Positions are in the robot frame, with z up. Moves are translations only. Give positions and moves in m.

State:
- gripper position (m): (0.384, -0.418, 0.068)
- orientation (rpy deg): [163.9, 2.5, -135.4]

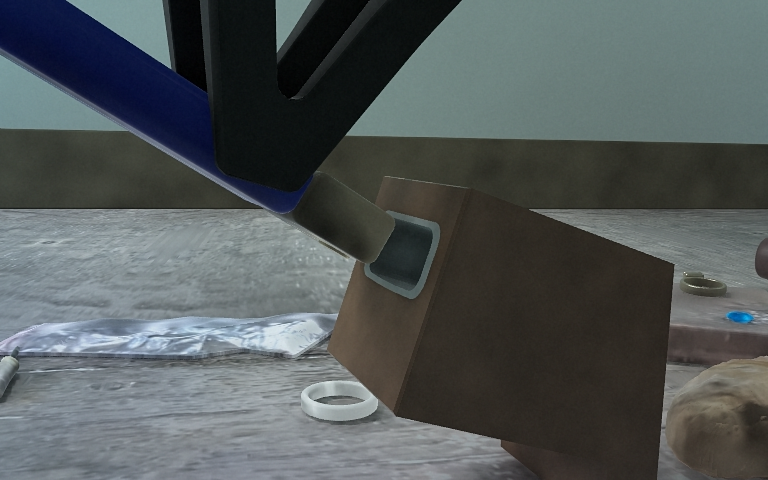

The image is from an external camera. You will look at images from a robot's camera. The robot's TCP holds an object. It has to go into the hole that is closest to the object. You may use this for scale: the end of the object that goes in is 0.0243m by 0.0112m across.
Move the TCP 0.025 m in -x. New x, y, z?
(0.359, -0.418, 0.068)
